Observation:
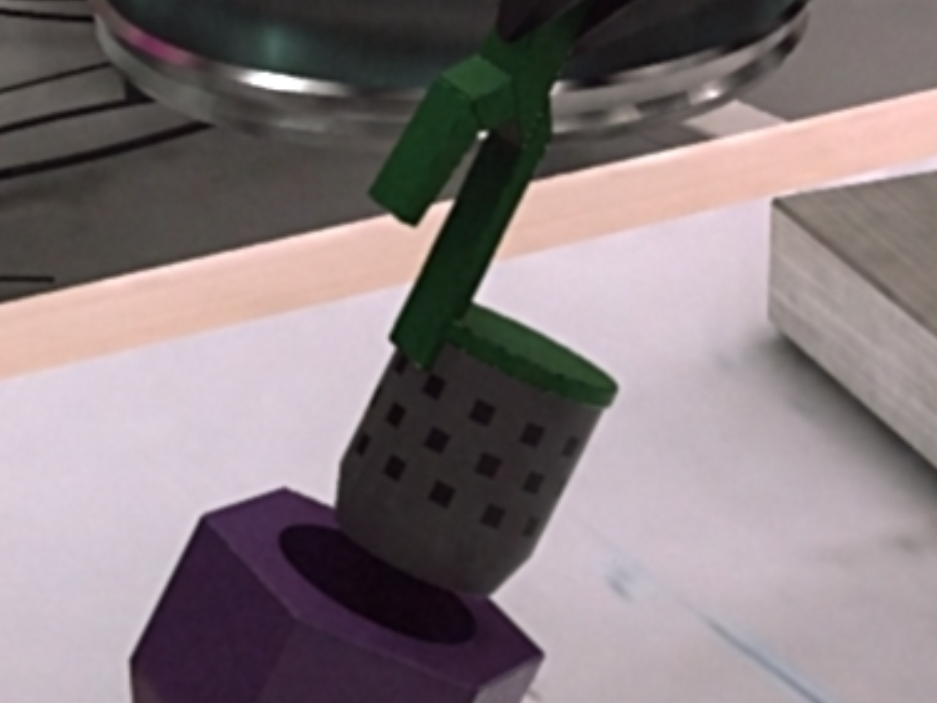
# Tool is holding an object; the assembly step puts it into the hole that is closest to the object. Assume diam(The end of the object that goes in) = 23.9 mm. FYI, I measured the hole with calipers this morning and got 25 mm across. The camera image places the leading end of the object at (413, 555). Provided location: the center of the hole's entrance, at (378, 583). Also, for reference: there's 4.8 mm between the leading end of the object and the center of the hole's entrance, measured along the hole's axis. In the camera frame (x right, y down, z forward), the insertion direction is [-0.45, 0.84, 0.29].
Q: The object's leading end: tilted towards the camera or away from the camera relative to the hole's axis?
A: Towards

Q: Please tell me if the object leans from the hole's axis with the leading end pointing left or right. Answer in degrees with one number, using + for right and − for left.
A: 1
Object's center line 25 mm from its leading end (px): (510, 358)
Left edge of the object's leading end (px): (329, 514)
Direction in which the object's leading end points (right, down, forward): [-0.44, 0.88, 0.17]
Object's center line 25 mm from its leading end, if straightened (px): (512, 365)
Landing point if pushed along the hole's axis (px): (394, 591)
